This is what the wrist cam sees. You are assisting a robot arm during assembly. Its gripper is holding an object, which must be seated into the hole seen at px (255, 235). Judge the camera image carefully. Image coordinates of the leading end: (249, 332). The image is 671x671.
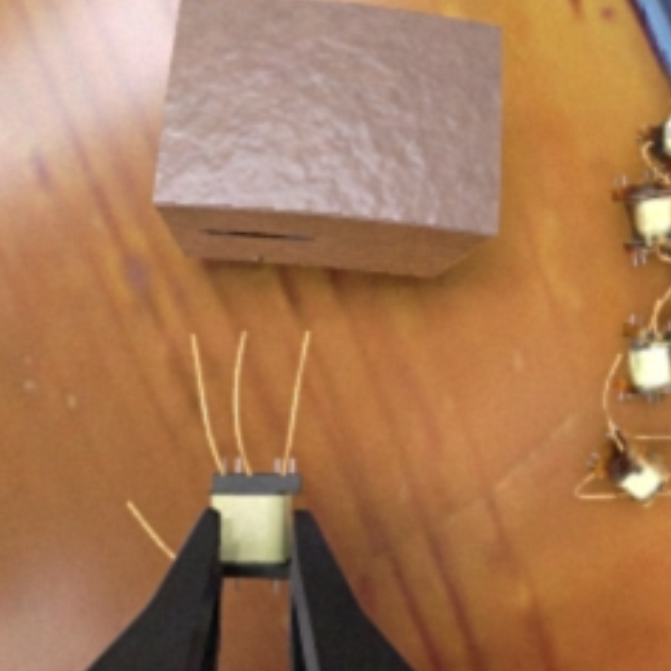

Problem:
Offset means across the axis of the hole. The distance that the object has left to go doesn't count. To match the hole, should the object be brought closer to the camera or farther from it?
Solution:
Farther
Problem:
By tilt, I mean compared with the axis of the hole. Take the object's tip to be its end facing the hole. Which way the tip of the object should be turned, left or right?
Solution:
It should be turned to the right.
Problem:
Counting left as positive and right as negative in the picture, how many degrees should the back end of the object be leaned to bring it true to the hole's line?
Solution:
3°
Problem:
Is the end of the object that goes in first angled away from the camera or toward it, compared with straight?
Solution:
away
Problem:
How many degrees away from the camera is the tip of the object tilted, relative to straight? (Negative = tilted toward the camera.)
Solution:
8°
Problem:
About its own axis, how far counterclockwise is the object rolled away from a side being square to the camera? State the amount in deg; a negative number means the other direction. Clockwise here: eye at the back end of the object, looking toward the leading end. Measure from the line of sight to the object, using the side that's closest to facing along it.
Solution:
12
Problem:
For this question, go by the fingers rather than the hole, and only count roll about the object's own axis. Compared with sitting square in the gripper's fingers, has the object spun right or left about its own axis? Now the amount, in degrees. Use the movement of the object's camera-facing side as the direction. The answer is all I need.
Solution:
11° left
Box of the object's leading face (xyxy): [193, 330, 307, 334]
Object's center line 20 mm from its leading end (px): (247, 438)
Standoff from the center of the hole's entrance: 20.9 mm
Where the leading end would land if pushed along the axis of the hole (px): (258, 223)
